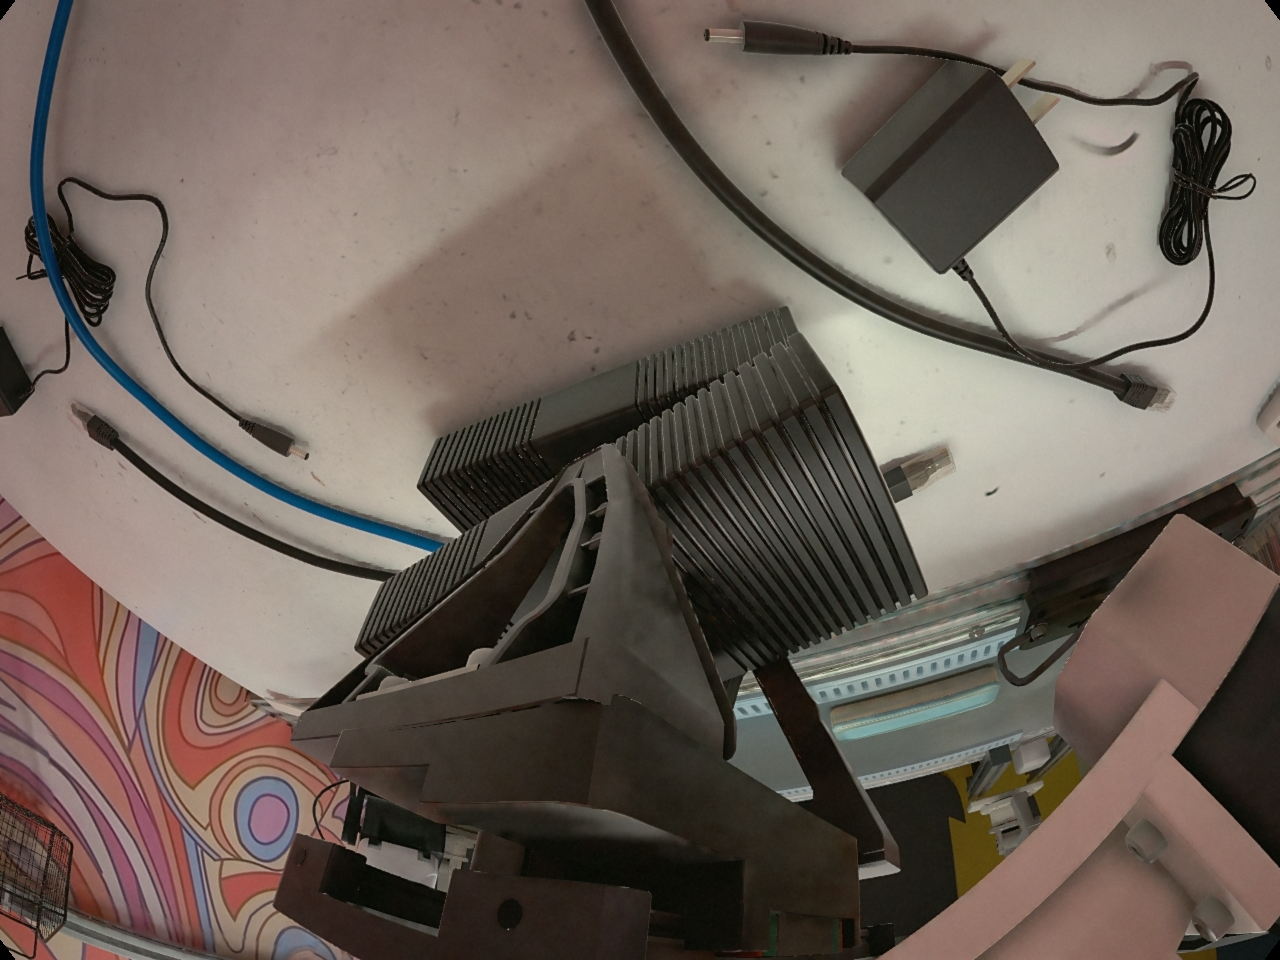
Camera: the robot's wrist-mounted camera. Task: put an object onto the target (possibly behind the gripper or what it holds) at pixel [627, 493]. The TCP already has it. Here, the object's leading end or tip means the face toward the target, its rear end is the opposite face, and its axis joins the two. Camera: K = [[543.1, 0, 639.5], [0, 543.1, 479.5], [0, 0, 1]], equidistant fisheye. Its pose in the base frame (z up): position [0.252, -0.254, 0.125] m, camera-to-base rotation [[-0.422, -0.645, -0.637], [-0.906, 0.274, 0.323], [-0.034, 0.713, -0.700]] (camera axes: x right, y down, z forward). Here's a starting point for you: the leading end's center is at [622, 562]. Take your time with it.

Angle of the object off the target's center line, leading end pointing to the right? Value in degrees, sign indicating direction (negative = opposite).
-1
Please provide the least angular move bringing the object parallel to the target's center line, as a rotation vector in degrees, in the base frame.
[-5, -8, 0]
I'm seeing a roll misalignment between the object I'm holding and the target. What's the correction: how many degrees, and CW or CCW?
10° CW
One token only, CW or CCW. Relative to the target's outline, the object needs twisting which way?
CW
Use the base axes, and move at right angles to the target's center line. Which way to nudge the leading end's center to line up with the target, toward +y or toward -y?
+y
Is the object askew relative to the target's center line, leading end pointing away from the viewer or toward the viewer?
Away
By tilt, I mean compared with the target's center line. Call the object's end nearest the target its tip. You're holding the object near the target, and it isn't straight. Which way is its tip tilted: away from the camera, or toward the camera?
away
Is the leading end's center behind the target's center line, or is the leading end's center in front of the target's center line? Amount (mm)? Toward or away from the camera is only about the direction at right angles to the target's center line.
In front, 13.6 mm
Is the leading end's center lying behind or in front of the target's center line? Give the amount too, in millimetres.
In front, 13.6 mm
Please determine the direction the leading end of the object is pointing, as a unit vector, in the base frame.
[-0.14, 0.09, -0.99]
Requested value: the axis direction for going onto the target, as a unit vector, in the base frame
[0.00, 0.00, -1.00]
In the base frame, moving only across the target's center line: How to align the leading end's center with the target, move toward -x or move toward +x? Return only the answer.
-x
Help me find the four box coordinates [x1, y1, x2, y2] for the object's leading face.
[380, 328, 896, 688]
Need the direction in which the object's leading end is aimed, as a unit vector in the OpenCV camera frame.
[0.01, -0.59, 0.81]
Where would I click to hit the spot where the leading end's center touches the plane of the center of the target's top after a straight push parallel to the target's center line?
[628, 464]
